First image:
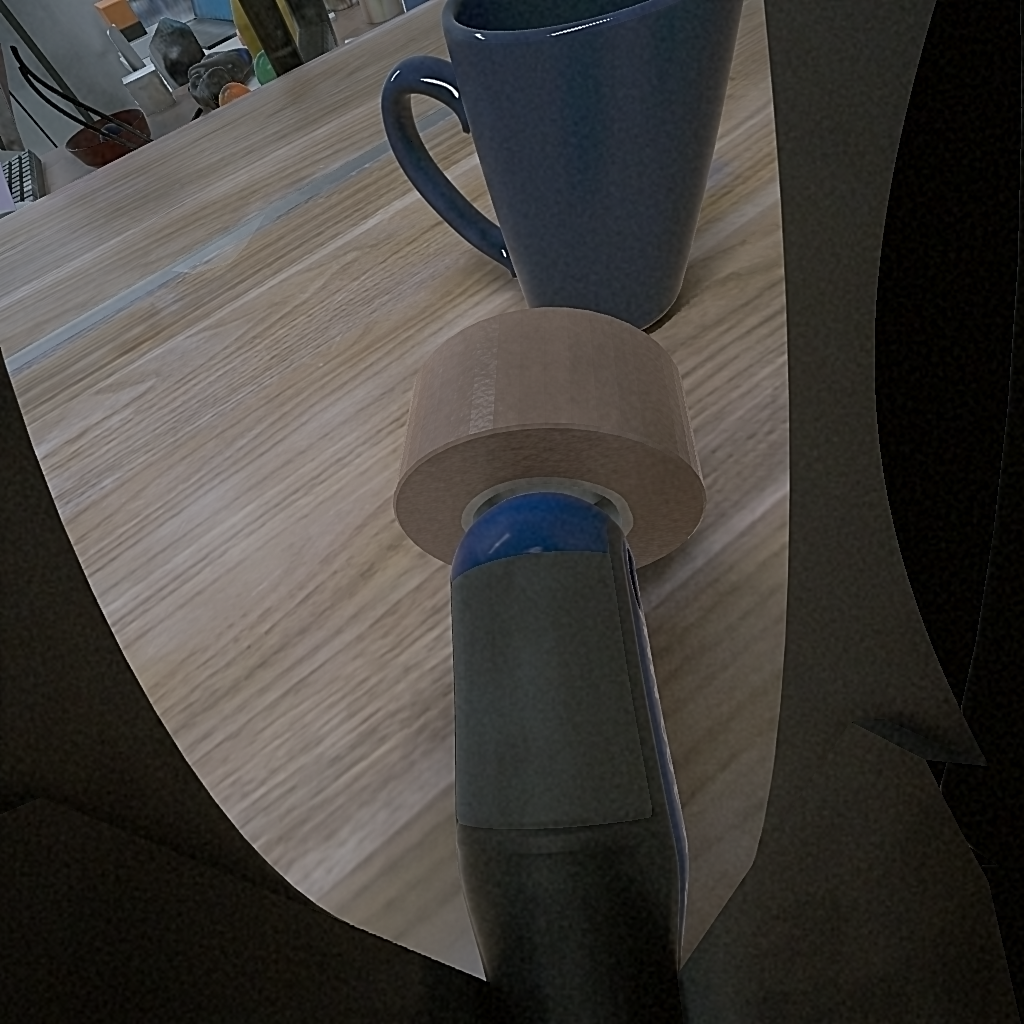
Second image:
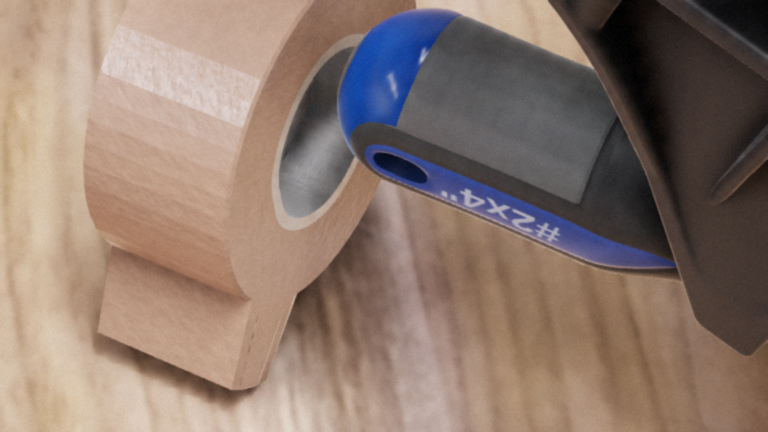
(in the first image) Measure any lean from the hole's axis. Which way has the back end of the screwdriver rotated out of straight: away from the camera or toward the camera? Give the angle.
Away from the camera, 6°
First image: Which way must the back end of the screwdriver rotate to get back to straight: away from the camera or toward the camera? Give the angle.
Toward the camera, 6°
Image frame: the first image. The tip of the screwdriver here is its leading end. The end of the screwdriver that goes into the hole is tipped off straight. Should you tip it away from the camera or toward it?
away
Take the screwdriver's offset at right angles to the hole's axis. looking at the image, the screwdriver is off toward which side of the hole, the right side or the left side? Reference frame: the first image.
the left side
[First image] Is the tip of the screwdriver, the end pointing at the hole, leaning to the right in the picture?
No
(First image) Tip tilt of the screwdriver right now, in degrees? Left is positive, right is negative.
+6°
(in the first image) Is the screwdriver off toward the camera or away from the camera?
toward the camera
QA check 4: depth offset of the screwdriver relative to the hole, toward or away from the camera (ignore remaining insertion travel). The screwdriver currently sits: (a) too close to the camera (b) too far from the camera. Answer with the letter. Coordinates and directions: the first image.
a
